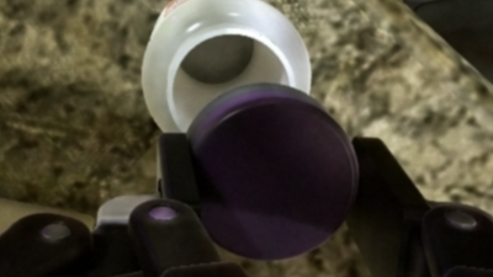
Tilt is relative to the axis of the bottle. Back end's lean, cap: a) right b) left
a
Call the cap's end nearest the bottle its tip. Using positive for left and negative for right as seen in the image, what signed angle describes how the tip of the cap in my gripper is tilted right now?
4°
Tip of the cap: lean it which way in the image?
Right
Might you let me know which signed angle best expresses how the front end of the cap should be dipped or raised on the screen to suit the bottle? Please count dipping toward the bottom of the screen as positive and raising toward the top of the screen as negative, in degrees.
+5°
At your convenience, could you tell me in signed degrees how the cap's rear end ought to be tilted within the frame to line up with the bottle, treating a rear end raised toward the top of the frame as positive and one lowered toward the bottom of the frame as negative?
+5°
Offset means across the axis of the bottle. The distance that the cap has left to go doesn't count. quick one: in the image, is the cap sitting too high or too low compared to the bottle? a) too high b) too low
b
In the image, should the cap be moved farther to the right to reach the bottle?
No
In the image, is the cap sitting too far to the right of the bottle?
Yes
